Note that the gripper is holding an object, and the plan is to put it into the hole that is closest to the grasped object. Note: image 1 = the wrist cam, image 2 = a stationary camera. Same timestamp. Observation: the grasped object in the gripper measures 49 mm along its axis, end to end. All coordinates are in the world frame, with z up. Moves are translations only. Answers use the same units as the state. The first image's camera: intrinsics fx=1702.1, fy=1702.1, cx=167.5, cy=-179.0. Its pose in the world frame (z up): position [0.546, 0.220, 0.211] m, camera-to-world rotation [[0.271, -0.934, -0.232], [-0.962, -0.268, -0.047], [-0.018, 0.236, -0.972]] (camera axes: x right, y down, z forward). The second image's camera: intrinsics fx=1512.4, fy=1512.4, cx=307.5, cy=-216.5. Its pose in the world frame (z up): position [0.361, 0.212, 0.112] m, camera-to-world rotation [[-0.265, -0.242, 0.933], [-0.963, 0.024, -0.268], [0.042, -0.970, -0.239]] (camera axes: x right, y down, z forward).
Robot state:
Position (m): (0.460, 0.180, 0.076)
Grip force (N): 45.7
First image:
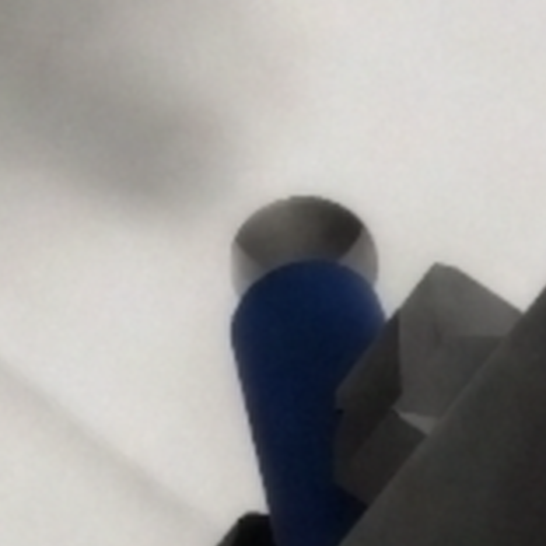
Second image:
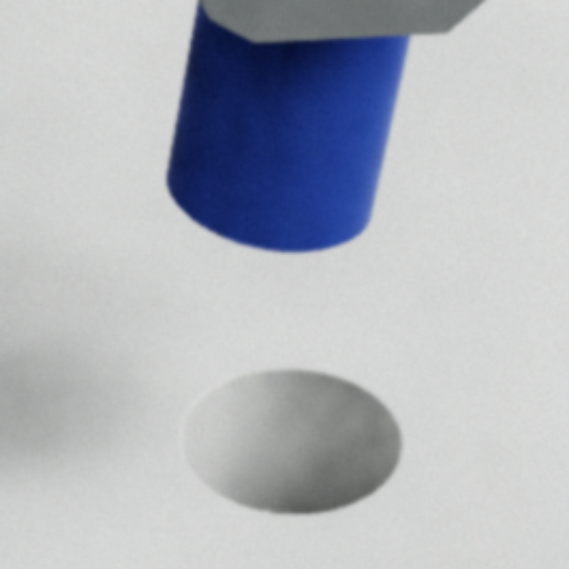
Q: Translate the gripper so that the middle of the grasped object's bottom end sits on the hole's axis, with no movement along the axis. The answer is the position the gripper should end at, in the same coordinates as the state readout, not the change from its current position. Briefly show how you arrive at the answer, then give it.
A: Now at (0.460, 0.180, 0.076)
Move by (-0.003, -0.002, 0.000)
x: 0.460 - 0.003 = 0.457
y: 0.180 - 0.002 = 0.178
z: 0.076 + 0.000 = 0.076
Answer: (0.457, 0.178, 0.076)
